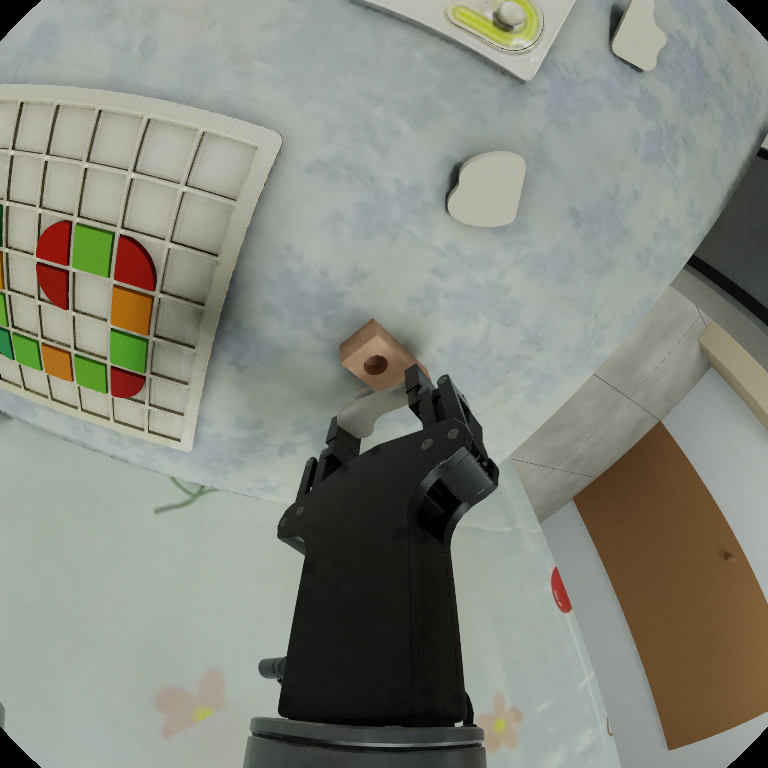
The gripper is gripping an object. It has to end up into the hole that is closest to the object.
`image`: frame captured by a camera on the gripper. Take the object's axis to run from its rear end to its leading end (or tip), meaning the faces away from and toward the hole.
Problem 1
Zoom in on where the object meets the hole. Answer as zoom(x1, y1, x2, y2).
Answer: zoom(320, 340, 420, 440)
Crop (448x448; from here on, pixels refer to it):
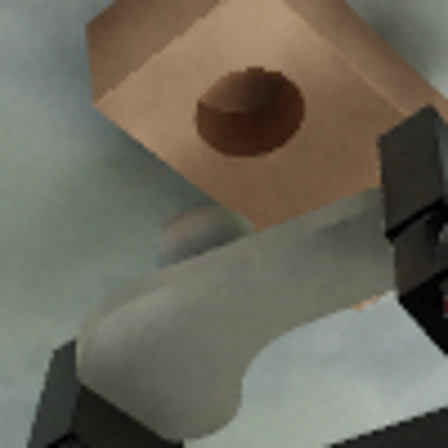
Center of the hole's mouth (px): (250, 114)
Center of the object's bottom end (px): (201, 230)
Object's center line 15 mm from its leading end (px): (218, 321)
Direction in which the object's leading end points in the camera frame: [-0.16, -0.66, 0.73]
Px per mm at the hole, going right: 8.0
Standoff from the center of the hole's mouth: 1.63 cm
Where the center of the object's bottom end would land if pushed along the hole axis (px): (187, 144)
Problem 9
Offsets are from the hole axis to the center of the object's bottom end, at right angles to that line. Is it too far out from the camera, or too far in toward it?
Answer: Too far out from the camera, 2.9 mm.
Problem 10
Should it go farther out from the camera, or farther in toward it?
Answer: Farther in toward the camera, 2.9 mm.
